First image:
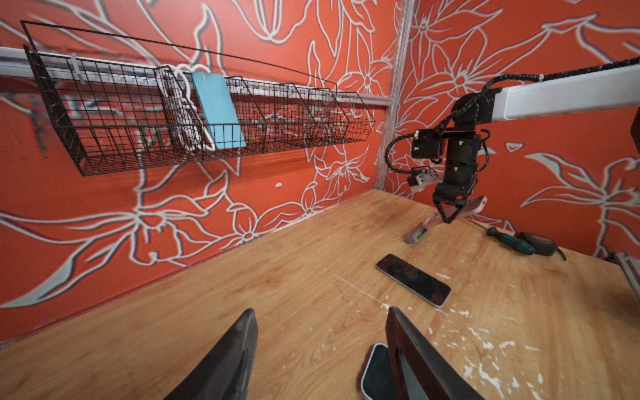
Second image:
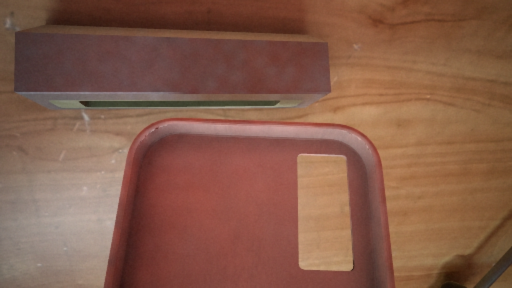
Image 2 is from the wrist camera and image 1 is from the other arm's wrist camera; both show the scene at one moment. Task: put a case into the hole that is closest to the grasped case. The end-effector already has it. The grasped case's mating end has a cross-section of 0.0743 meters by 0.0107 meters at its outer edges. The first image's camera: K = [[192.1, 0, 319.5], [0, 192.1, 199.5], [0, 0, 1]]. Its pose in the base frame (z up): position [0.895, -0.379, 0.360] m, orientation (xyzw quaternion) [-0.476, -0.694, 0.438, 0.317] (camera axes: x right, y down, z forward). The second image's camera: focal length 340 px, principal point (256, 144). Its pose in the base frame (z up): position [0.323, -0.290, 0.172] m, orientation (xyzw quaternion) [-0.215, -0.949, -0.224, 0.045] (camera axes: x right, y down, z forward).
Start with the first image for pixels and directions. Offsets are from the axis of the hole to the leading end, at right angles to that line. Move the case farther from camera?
No

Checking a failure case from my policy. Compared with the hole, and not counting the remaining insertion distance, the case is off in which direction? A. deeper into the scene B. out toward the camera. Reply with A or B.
A

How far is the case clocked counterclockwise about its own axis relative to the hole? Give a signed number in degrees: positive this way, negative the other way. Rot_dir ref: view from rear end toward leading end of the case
10

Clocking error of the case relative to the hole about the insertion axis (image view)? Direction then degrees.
CCW 10 deg

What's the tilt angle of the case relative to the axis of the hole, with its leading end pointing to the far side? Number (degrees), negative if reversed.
12

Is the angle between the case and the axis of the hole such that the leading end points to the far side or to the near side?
Far side

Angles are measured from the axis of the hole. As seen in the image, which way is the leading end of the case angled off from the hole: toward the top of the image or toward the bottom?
bottom

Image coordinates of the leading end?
(426, 221)

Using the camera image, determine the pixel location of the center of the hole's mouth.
(422, 233)

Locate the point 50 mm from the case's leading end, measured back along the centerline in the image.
(442, 216)

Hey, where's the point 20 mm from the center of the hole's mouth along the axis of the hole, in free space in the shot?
(429, 233)

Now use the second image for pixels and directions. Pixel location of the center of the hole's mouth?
(185, 103)

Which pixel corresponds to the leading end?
(256, 125)

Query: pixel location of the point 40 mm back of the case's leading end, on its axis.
(251, 258)

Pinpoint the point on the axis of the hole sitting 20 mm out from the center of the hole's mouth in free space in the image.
(186, 154)

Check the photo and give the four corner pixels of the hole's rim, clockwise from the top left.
(77, 101), (281, 100), (274, 106), (86, 107)

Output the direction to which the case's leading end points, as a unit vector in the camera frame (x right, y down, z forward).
[0.03, -0.93, 0.36]

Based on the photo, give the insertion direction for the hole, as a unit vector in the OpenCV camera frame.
[-0.05, -1.00, 0.09]

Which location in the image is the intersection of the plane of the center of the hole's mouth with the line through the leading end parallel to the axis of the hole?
(254, 84)

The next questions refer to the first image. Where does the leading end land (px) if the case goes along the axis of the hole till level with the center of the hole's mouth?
(422, 221)
